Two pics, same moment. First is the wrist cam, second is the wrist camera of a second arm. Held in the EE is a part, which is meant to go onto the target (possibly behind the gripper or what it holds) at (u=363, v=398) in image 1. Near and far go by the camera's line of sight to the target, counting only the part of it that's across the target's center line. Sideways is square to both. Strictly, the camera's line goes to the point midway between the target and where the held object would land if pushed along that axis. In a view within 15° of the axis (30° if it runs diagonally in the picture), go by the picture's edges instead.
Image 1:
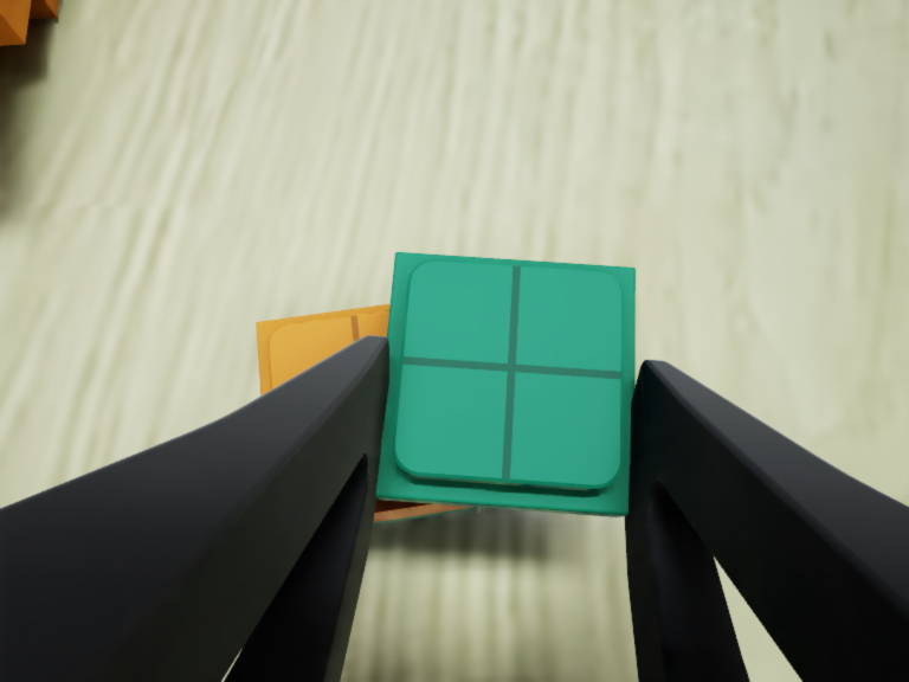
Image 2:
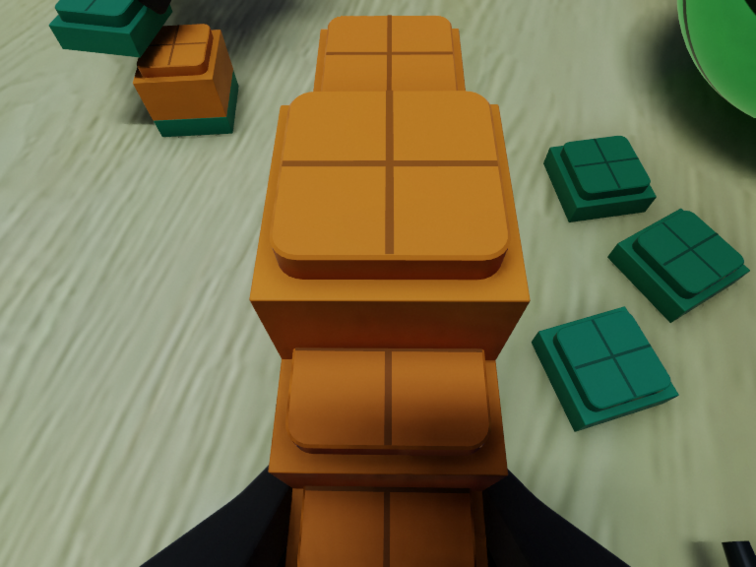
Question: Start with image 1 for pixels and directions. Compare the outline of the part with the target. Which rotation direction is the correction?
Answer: Counterclockwise
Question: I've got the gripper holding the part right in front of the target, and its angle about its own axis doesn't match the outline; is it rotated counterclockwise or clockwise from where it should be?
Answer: It's rotated 13° clockwise from where it should be.
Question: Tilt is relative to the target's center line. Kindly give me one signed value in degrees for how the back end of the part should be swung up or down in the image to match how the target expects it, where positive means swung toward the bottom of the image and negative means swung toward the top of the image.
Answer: -3°
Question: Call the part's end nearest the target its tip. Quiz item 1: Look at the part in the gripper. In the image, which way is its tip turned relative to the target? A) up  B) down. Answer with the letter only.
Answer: A
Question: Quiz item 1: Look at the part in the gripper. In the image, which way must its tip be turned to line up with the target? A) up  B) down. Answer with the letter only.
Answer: B
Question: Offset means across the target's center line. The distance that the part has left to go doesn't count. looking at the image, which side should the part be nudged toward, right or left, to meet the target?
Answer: left
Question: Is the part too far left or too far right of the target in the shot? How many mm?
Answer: Right, 20.1 mm
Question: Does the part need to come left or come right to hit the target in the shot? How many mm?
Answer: Left, 20.1 mm
